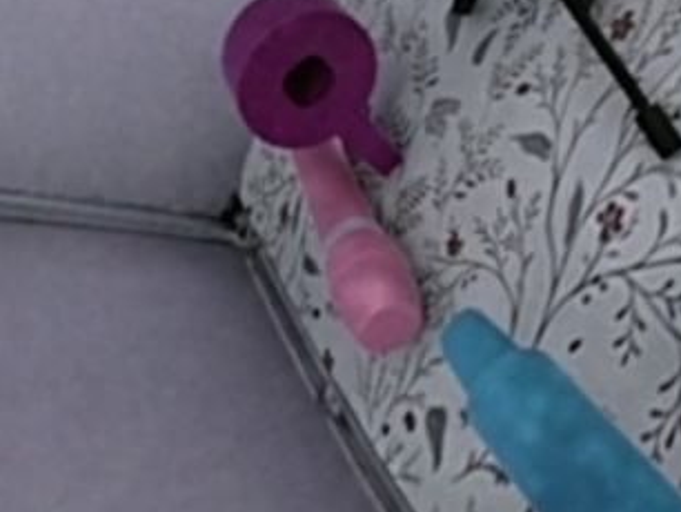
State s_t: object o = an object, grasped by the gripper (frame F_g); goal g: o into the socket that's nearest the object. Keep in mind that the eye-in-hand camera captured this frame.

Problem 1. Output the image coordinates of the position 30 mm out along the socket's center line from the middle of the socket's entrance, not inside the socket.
(325, 105)

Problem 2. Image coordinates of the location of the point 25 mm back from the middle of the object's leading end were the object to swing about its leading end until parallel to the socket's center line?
(498, 377)

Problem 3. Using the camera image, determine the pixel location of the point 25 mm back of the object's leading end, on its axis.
(495, 371)

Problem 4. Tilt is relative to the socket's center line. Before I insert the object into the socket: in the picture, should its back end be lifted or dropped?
Dropped

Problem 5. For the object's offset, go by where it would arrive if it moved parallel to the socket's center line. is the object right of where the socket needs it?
no

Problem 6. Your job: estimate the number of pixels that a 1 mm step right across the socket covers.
2.0

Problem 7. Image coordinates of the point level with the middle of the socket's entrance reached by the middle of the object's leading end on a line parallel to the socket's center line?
(292, 88)

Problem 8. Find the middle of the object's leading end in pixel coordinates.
(461, 329)

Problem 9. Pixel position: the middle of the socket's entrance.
(309, 82)
